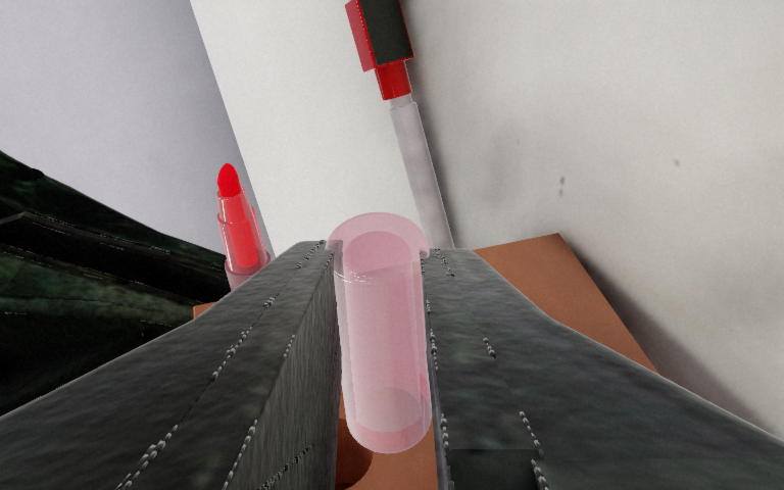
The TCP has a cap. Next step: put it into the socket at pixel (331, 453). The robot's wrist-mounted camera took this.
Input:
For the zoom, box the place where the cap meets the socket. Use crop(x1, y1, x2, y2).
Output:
crop(200, 90, 600, 490)
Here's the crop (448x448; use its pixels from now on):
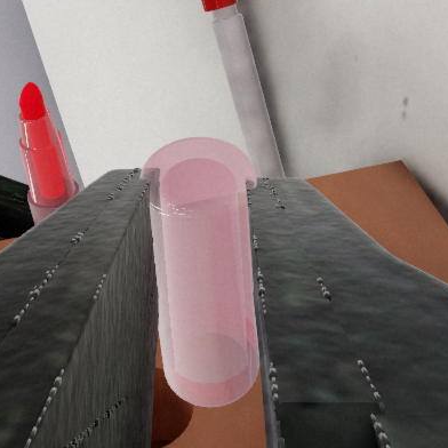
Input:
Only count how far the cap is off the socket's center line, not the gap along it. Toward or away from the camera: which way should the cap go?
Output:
Away from the camera
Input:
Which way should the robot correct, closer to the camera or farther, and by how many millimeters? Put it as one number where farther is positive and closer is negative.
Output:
+4.9 mm
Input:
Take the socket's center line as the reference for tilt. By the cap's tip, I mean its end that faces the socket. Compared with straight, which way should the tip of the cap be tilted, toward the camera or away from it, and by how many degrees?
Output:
Toward the camera, 4°
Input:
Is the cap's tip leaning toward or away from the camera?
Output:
It's leaning away from the camera.
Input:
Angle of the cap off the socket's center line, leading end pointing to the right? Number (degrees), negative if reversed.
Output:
0
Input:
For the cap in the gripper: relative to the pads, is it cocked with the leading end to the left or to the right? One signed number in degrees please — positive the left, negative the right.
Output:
0
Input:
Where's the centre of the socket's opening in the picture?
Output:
(146, 407)
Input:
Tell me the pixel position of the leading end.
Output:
(211, 363)
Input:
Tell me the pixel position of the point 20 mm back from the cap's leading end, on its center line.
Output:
(205, 279)
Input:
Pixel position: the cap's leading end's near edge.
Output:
(218, 407)
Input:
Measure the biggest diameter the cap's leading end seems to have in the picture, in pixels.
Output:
95
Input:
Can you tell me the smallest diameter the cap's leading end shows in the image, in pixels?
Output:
83
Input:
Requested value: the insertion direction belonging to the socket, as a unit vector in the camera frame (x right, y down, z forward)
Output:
[0.04, 0.76, 0.65]
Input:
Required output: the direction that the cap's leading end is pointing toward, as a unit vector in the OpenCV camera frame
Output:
[0.04, 0.71, 0.70]
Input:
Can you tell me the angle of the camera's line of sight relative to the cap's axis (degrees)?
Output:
31
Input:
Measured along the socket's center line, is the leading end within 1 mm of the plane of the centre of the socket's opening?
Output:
No
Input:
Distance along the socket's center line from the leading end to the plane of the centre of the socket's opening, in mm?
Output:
16.2 mm
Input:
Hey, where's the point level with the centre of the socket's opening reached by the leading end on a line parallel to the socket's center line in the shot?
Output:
(215, 424)
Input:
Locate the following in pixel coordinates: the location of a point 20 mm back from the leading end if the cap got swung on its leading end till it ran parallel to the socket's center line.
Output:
(205, 270)
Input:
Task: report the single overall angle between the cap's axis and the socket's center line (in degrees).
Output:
4
